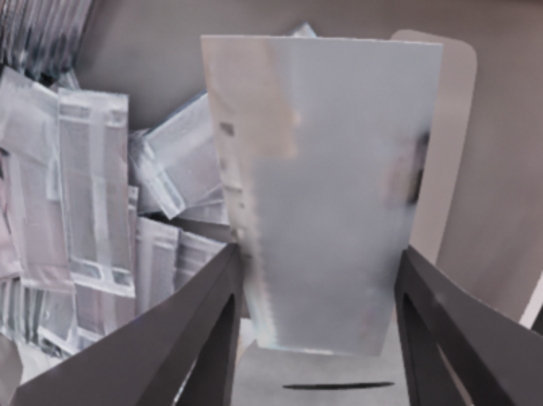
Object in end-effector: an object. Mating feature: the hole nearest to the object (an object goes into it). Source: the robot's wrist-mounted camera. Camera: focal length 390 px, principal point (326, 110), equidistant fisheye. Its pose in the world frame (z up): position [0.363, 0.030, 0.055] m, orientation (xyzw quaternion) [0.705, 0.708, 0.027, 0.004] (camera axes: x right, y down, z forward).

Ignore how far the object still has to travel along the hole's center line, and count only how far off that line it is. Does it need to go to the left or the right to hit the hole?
right

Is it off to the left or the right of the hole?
left

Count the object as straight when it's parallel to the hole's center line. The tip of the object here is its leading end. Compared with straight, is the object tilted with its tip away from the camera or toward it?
It's tilted with its tip away from the camera.

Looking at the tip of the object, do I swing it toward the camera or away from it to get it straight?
Toward

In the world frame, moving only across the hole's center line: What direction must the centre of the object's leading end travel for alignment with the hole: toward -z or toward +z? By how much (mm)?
+z, 2.4 mm

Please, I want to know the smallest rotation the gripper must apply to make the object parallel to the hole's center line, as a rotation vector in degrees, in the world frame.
[0, -6, 0]

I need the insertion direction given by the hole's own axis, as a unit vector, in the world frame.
[0.94, 0.00, -0.33]

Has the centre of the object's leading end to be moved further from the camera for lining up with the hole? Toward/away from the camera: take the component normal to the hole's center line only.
no

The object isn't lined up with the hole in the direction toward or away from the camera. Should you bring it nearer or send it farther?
Nearer
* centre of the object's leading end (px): (319, 353)
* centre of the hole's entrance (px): (338, 386)
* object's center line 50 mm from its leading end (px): (318, 280)
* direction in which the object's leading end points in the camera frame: [-0.01, 0.88, 0.47]
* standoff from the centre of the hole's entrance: 26.1 mm
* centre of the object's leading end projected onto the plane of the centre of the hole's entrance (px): (319, 382)
